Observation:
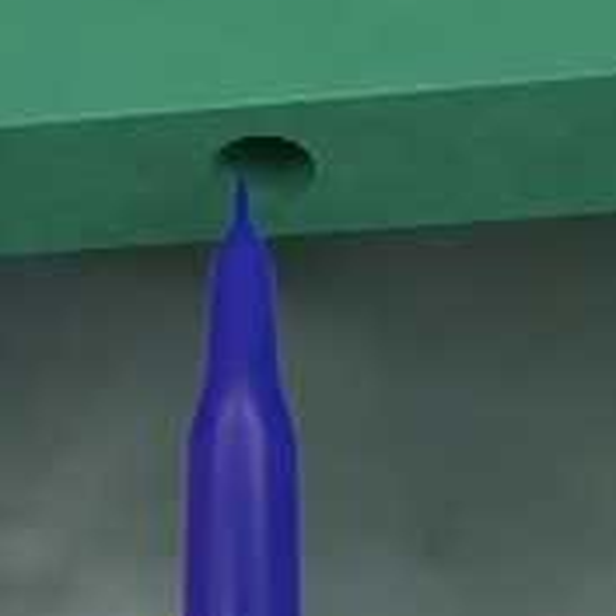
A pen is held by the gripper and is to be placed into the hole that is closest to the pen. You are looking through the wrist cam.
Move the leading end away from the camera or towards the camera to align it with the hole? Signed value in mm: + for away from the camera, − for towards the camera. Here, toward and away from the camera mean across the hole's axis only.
+2.7
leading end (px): [241, 179]
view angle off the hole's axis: 50.4°
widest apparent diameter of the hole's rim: 106 px
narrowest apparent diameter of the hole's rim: 68 px
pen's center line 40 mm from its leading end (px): [241, 589]

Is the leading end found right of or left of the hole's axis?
left

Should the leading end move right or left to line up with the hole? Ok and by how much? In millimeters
right, 2.1 mm
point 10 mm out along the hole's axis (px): [261, 249]
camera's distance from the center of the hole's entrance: 13.4 cm

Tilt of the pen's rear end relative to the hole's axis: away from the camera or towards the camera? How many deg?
away, 12.2°

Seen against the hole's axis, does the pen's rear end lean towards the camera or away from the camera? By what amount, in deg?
away, 12.2°
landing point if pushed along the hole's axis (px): [242, 152]
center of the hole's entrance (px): [262, 170]
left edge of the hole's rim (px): [209, 169]
